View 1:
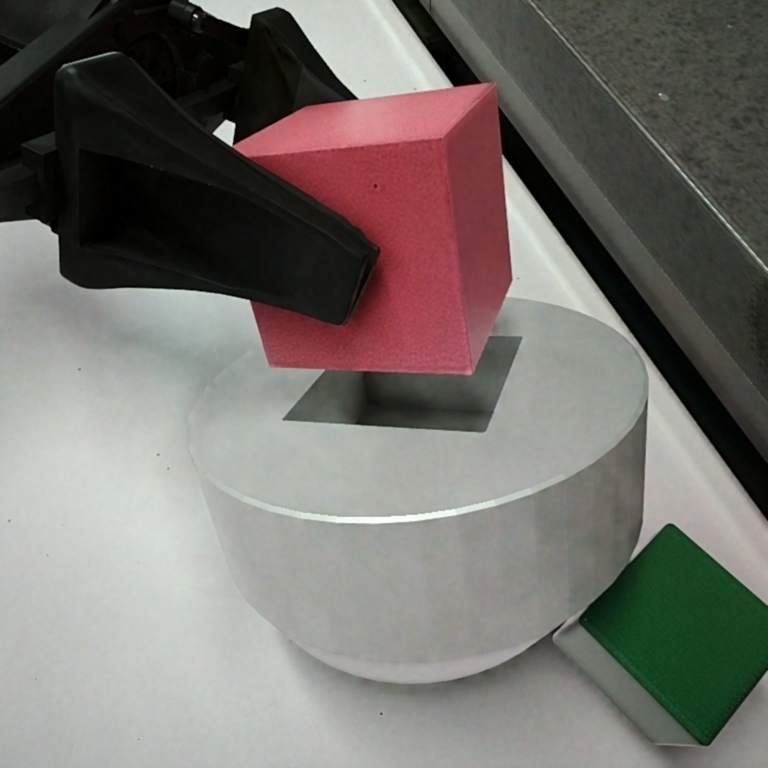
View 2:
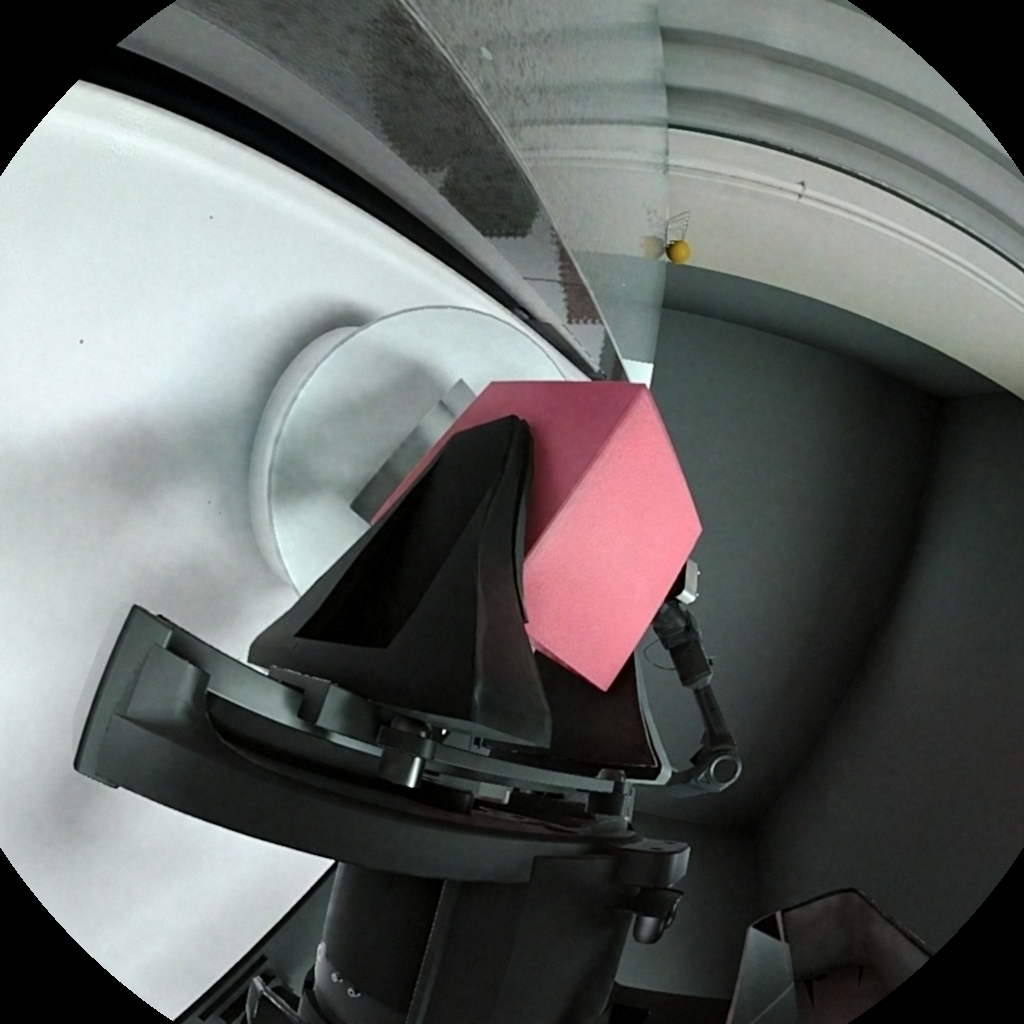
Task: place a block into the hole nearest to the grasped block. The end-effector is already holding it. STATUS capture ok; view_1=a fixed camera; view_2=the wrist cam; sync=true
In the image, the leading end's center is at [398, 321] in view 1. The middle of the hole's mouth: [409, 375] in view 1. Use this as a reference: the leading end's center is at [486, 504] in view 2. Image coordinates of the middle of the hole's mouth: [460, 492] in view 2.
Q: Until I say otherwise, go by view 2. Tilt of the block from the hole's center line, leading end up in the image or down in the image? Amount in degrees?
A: 1 degree up
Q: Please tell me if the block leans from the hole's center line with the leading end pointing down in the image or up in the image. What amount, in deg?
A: 1 degree up
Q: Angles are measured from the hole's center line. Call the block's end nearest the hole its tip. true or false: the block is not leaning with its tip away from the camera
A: true
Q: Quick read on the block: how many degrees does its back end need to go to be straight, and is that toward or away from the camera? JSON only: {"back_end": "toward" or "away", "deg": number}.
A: {"back_end": "toward", "deg": 4}
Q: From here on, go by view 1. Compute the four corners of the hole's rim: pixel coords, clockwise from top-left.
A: [355, 334], [523, 336], [485, 433], [280, 420]
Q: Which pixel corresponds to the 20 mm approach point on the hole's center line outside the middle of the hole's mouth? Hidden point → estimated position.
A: [401, 317]
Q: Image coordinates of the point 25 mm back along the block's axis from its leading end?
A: [385, 244]
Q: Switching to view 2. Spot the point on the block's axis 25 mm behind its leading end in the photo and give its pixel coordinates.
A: [534, 521]
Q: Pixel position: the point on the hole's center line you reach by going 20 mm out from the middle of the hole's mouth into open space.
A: [488, 501]
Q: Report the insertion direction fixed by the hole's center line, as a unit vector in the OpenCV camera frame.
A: [-0.59, -0.18, 0.79]
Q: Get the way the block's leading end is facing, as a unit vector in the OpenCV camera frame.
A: [-0.63, -0.22, 0.75]
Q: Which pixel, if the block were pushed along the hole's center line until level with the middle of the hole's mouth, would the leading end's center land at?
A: [459, 495]
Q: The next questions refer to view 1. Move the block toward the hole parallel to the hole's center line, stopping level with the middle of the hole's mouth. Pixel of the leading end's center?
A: [406, 376]
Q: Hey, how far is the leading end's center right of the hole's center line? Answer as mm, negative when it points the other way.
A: -1
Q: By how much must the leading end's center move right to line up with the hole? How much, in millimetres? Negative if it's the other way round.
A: 1
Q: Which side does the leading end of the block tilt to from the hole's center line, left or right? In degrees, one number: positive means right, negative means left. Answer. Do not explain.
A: 1
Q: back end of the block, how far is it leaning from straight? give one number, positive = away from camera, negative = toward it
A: -4°
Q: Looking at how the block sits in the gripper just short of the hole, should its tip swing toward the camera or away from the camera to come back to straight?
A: Its tip should swing 4° toward the camera.
